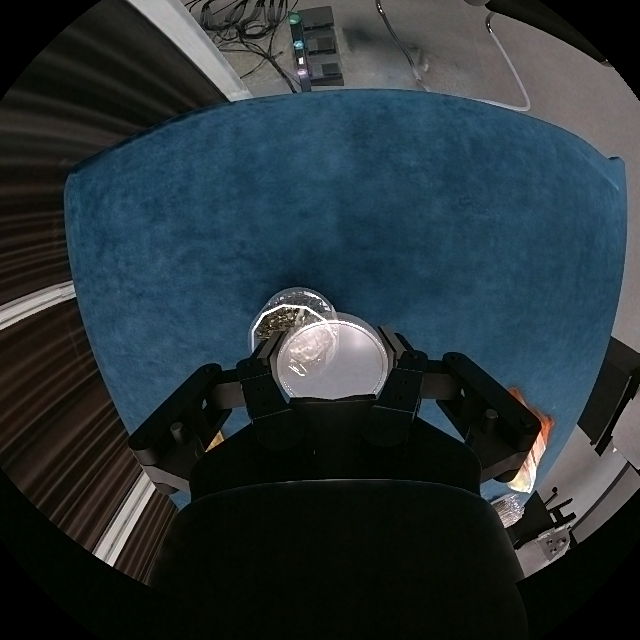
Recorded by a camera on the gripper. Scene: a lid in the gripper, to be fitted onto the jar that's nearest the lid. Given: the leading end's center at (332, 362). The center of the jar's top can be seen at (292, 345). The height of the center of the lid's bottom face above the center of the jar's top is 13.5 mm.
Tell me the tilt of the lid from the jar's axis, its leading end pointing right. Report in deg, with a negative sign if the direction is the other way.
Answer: -0.7
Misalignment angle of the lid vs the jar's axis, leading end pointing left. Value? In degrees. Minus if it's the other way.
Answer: 0.7
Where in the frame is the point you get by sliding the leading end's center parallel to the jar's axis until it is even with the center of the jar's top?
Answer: (332, 351)
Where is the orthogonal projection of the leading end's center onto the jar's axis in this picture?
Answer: (289, 356)
